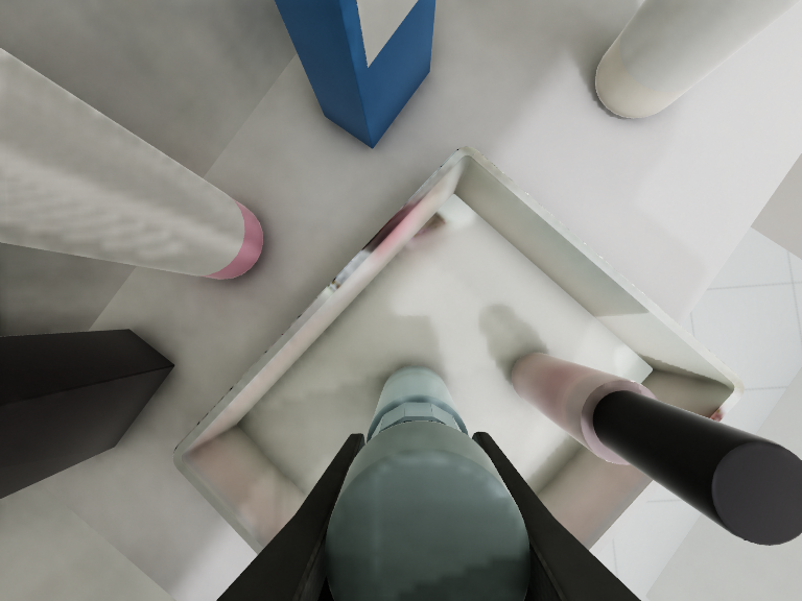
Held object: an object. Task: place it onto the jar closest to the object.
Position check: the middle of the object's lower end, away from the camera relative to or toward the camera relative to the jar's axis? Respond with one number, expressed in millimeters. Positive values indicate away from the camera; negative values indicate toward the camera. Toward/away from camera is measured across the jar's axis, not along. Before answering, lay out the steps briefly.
Leading end at (422, 499), jar at (419, 471)
Gap along the axis ≈ 15.3 mm
Pushed straight on, it lands at (419, 464)
Its miss has a component of 7.5 px toward the camera
Scale that way ≈ 3.18 px/mm
Offset = 7.5 / 3.18 = 2.4 mm
Final answer: -2.4
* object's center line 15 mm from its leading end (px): (426, 556)
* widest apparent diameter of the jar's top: 115 px
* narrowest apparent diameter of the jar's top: 109 px
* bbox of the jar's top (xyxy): [365, 415, 474, 528]
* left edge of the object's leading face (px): (343, 503)
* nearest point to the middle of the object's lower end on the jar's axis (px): (421, 509)
